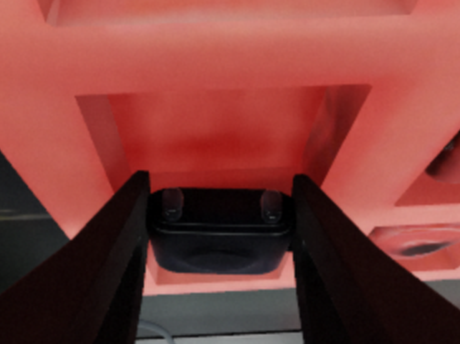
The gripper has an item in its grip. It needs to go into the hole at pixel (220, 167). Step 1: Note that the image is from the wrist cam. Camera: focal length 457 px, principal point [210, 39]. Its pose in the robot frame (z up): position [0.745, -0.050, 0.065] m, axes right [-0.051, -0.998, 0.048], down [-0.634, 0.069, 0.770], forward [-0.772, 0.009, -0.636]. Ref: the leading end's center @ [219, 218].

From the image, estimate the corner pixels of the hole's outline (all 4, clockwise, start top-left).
[71, 92], [374, 81], [309, 211], [124, 220]
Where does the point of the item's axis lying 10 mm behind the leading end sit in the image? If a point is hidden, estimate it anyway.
[219, 260]
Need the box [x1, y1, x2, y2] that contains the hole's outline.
[71, 81, 374, 220]
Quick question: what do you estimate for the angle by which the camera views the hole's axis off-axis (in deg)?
66 degrees
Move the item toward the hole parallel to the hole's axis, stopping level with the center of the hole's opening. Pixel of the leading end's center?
[219, 212]
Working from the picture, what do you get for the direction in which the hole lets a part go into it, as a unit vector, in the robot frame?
[0.00, 0.00, -1.00]
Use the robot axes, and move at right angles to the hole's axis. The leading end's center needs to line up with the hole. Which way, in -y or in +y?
-y
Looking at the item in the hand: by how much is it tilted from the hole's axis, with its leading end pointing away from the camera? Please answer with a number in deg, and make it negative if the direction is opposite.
1
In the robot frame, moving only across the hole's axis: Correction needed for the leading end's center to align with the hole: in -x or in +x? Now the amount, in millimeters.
+x, 27.9 mm
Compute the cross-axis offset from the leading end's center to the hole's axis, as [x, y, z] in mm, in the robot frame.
[27.9, -1.3, 0.0]
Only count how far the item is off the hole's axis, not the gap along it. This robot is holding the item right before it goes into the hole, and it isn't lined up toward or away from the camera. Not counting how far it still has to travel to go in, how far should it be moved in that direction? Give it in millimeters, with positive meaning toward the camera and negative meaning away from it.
+27.9 mm
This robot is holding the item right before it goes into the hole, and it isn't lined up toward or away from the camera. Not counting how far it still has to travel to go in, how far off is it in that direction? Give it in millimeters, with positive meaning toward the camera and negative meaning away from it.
-27.9 mm
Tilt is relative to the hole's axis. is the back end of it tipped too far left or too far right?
left
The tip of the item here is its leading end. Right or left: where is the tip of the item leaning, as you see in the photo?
right
